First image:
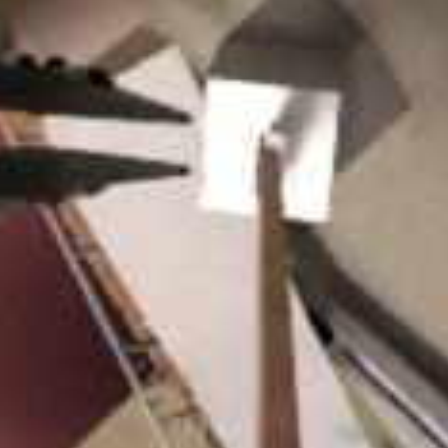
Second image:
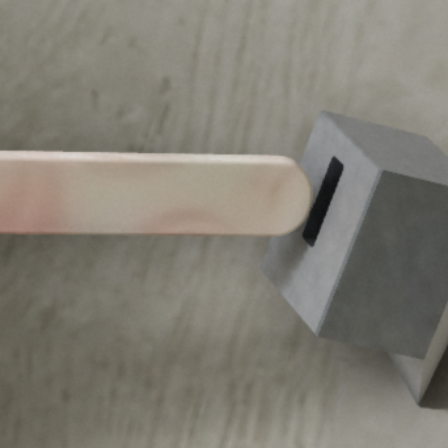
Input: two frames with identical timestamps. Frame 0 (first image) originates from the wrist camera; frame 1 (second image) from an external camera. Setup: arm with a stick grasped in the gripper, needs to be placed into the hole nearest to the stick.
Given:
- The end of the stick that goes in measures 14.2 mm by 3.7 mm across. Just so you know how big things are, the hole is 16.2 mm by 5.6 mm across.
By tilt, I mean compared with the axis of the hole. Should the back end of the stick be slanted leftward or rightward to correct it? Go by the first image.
It should be slanted leftward.

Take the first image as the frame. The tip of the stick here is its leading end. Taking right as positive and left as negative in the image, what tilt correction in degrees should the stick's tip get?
3.6°

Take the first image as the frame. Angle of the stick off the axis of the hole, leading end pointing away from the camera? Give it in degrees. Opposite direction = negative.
15.3

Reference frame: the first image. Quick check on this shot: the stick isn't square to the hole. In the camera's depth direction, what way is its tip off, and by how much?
Away from the camera, 15.3°
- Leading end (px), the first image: (268, 173)
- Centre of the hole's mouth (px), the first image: (269, 166)
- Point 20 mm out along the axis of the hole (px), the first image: (258, 210)
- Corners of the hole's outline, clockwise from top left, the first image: (259, 131), (285, 134), (279, 200), (254, 197)
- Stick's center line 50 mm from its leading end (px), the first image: (269, 238)
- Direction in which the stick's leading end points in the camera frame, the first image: [-0.06, -0.17, 0.98]
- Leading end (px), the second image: (310, 196)
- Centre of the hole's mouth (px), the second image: (322, 201)
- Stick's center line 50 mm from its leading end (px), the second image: (31, 193)
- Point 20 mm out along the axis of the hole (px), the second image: (223, 177)
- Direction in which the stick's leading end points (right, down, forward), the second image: [0.97, 0.01, 0.24]
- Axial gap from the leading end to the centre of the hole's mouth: 3 mm
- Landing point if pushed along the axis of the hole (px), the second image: (323, 199)
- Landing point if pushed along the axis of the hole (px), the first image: (269, 168)
